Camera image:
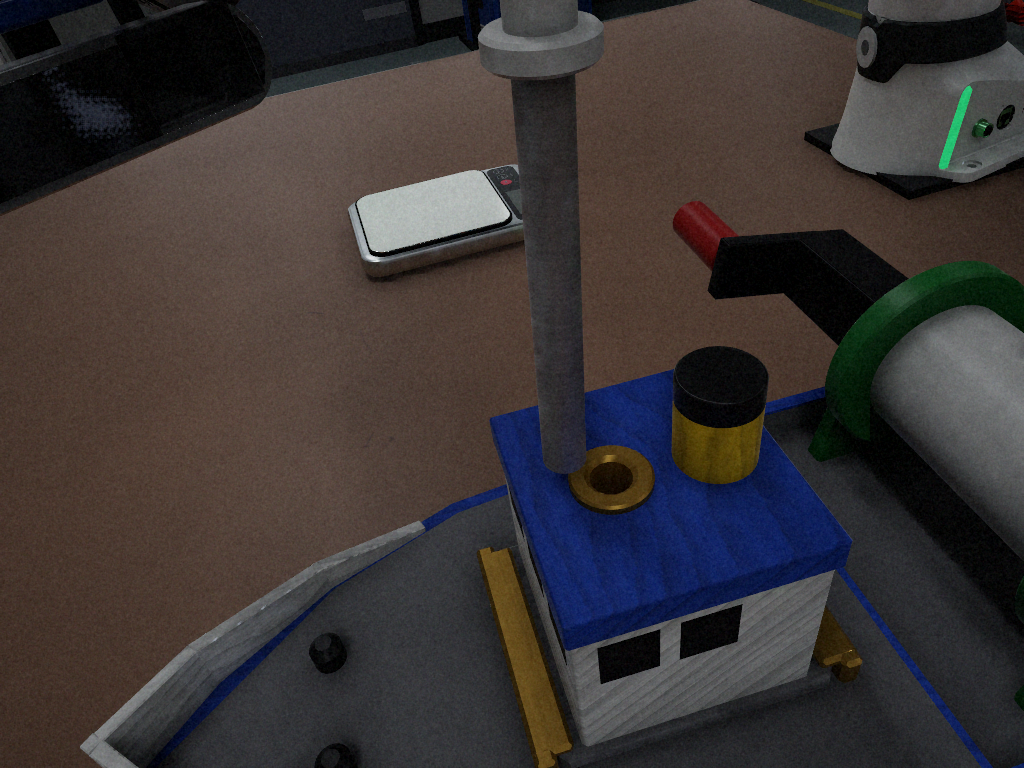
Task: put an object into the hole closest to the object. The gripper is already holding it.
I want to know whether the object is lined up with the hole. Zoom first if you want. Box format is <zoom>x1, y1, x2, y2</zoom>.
<zoom>440, 360, 710, 630</zoom>
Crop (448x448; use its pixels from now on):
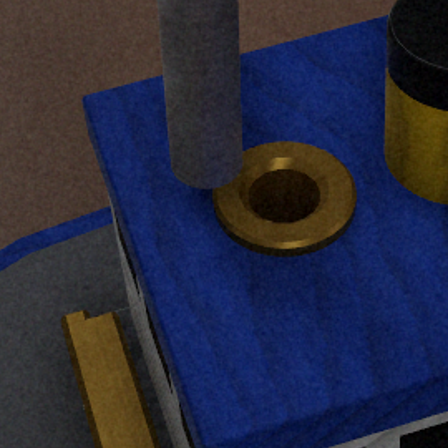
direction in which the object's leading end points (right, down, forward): [0.09, 0.76, 0.65]
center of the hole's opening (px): (283, 189)
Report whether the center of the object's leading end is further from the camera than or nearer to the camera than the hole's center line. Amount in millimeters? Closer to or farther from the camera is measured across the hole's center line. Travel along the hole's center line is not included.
5 mm nearer
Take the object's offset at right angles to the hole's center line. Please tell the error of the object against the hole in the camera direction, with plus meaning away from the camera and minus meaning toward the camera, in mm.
-5 mm
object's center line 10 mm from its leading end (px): (203, 108)
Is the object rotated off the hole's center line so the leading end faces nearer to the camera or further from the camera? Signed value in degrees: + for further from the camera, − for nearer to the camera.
0.3
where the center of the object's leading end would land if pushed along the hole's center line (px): (213, 224)
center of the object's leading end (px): (207, 173)
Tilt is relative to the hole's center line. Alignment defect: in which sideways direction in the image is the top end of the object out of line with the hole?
Right
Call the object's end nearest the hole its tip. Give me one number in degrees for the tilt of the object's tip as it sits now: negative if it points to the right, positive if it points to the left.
+2.2°
